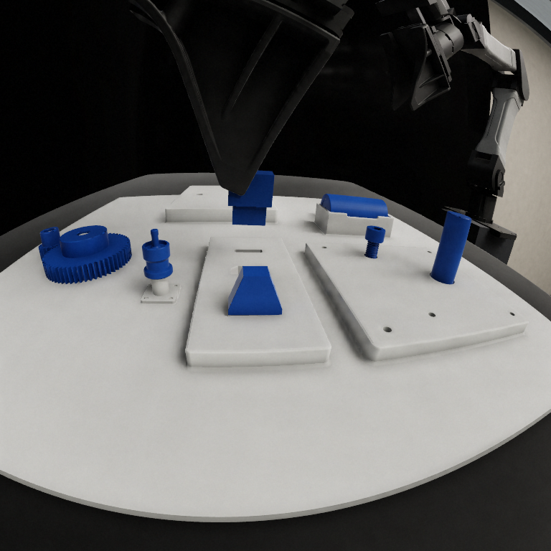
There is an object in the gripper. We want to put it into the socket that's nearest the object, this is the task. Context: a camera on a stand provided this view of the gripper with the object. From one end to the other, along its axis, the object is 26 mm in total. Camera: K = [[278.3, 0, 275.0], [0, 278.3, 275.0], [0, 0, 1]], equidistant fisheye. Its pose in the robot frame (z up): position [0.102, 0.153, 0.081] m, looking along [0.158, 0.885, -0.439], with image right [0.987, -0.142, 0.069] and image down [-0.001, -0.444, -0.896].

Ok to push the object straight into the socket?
No. Swing the object's top 4.3° away from the viewer, pivoting on its bottom. Move the object 1.1 mm to the right and 7.6 mm toward the viewer. Then guide it straight in.
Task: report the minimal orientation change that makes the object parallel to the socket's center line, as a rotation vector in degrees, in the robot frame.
[-4, 0, 0]
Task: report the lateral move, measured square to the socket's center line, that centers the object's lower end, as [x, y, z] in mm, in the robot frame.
[0.6, -7.6, 0.0]
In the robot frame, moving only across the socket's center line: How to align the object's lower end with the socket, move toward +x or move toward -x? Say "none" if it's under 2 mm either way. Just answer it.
none
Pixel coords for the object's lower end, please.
(248, 222)
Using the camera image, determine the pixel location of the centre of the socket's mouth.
(249, 269)
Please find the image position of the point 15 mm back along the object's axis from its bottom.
(250, 194)
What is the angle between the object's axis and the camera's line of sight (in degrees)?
70.3
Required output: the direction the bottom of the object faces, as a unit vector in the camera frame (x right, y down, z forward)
[-0.09, 0.86, 0.50]
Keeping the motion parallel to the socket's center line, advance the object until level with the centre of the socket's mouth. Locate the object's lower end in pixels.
(247, 263)
